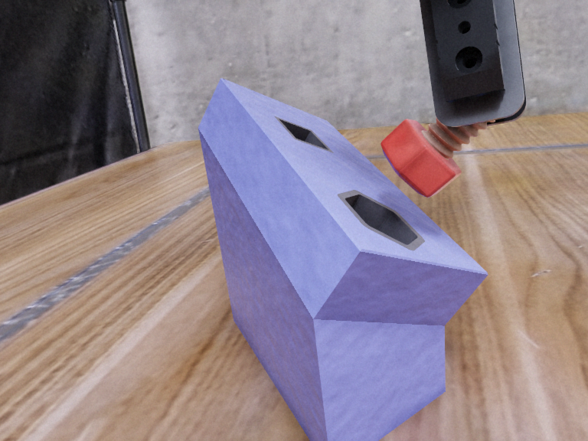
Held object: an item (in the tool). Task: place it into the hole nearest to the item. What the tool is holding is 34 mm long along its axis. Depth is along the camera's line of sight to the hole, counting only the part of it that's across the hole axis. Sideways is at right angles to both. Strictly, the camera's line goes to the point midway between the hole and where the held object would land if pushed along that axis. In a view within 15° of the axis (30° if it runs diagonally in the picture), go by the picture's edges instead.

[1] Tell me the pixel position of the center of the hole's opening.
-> (381, 218)
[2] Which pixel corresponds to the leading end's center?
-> (405, 172)
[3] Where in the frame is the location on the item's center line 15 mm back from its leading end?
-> (442, 138)
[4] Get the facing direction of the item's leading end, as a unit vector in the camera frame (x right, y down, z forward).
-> [-0.65, 0.62, 0.45]
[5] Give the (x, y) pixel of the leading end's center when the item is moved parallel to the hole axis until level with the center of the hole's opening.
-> (380, 208)
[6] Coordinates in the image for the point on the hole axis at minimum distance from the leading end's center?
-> (407, 180)
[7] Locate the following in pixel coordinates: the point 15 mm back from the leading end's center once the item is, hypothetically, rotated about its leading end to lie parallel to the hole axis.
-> (433, 130)
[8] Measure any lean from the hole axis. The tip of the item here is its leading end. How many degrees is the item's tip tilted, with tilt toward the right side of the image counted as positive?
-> -14°
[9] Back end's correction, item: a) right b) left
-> b
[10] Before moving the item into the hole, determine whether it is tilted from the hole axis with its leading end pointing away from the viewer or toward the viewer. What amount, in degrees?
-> Away, 2°
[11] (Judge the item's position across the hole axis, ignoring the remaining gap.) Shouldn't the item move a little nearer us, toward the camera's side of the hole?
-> Yes
